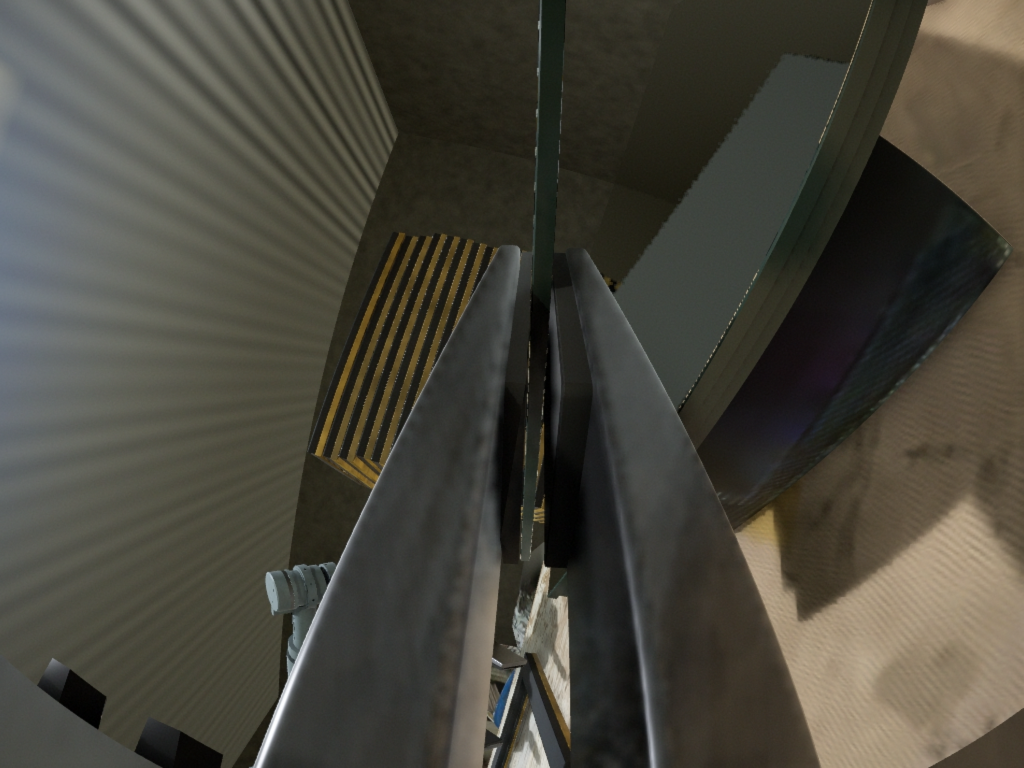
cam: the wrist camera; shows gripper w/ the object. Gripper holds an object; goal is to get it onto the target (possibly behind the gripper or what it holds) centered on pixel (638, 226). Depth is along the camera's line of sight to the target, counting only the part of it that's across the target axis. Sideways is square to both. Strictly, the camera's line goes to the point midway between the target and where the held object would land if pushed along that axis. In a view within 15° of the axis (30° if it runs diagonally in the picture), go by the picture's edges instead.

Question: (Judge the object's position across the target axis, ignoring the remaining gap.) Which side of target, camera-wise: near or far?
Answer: Far.
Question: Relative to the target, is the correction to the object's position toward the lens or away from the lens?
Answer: Toward the lens
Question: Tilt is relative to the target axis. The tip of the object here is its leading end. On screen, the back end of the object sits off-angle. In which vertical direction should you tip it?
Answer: Up
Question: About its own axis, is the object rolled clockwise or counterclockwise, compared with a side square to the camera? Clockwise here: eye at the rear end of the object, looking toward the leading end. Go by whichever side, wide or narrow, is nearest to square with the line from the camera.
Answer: Clockwise
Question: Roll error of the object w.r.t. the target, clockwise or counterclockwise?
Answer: Clockwise
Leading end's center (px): [544, 198]
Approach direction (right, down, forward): [0.97, 0.25, 0.04]
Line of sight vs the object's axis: 89 deg
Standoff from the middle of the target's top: 30 mm
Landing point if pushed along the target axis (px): [633, 225]
